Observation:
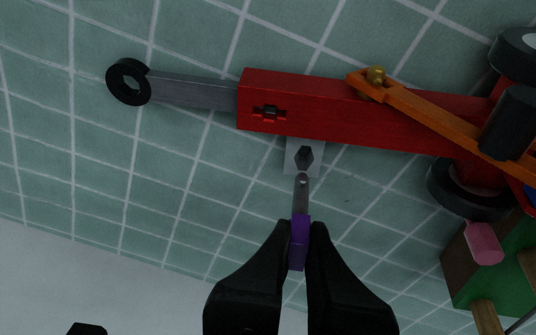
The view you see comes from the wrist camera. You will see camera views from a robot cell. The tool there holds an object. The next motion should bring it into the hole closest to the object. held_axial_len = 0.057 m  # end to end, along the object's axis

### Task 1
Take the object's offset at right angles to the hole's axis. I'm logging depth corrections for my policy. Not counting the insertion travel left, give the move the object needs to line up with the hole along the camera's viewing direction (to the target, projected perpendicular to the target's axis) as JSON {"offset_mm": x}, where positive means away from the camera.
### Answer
{"offset_mm": 2.1}
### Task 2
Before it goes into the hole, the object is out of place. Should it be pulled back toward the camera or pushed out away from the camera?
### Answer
Pushed out
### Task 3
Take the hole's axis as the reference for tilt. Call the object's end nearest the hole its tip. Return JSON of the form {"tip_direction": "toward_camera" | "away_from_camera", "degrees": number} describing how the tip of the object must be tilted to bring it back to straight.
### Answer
{"tip_direction": "away_from_camera", "degrees": 3.2}
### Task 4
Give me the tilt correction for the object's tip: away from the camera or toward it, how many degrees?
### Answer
Away from the camera, 3.2°
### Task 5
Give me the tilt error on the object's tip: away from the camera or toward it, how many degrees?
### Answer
Toward the camera, 3.2°
